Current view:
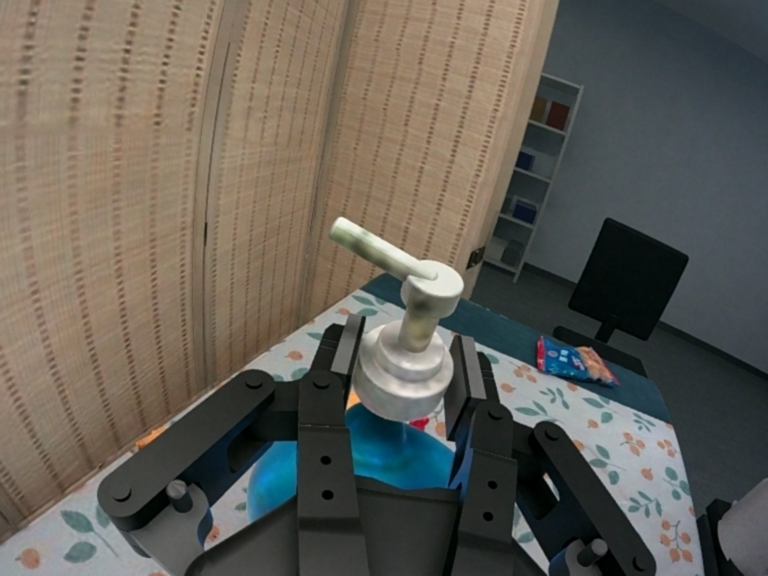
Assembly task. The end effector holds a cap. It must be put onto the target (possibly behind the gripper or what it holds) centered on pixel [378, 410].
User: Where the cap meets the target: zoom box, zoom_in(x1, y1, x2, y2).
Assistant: zoom_in(300, 290, 480, 470)
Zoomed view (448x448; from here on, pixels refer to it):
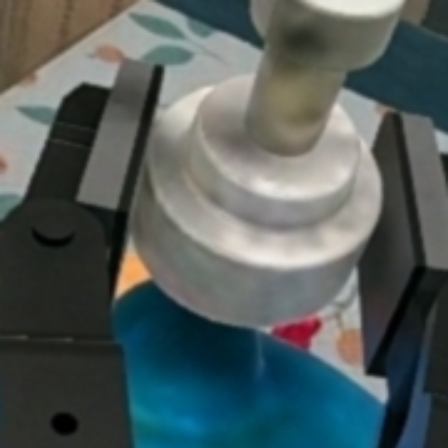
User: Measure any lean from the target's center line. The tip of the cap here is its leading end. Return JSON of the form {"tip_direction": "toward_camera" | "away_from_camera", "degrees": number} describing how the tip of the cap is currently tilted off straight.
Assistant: {"tip_direction": "away_from_camera", "degrees": 12}
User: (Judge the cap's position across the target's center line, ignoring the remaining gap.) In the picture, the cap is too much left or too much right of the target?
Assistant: Too much right
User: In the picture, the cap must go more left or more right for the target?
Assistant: More left
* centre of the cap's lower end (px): (242, 233)
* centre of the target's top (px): (195, 300)
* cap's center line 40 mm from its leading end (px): (311, 46)
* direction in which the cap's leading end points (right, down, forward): [-0.20, 0.77, 0.61]
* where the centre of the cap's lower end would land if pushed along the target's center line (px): (216, 306)
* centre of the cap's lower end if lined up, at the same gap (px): (220, 227)
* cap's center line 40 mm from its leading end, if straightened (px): (318, 14)
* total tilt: 12 deg
